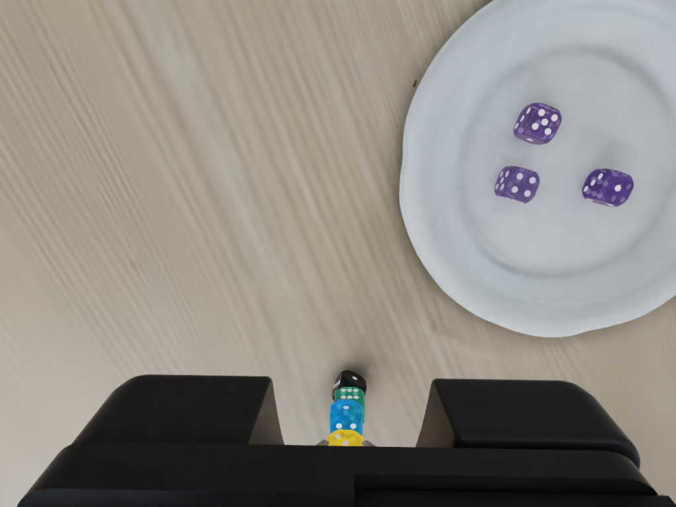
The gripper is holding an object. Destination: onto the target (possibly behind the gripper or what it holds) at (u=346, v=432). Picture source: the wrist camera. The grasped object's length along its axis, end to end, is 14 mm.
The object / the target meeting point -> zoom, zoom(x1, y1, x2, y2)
zoom(300, 380, 400, 480)
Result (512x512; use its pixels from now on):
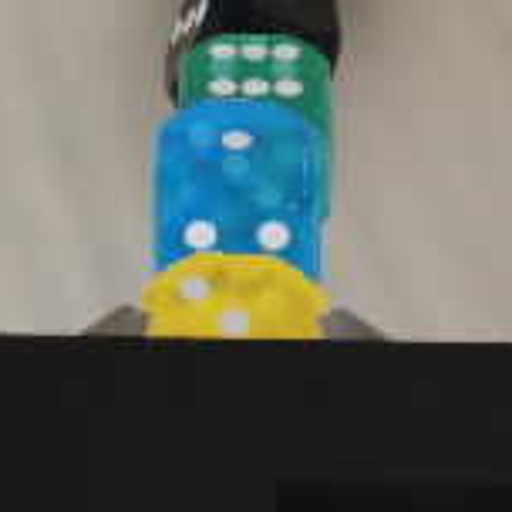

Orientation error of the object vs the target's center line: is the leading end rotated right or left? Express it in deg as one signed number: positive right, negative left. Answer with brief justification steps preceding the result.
Leading end at (232, 309)
10 mm back along its center line: (232, 426)
If it were straight, that would be at (234, 402)
The difference has a component of 2.5 px left
At about 13.58 px/mm, that's 2.5 / 13.58 = 0.2 mm
Its rear end leans asin(0.2 / 10) = 1° that way, so its leading end points right
=> 1

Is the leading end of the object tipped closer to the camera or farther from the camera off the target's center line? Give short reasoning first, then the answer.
If it were straight, the object would be seen about 37° from end-on
It's seen about 50° from end-on
Its rear end leans 50 - 37 = 13° farther from the camera, so its leading end points closer to the camera
=> Closer

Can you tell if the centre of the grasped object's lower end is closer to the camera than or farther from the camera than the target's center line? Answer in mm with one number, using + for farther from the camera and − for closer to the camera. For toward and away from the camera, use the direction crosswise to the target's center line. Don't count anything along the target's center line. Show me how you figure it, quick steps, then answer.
Leading end at (232, 309), target at (237, 268)
Gap along the axis ≈ 7.4 mm
Pushed straight on, it lands at (231, 248)
Its miss has a component of 19.4 px closer to the camera
Scale that way ≈ 10.91 px/mm
Offset = 19.4 / 10.91 = 1.8 mm
=> -1.8
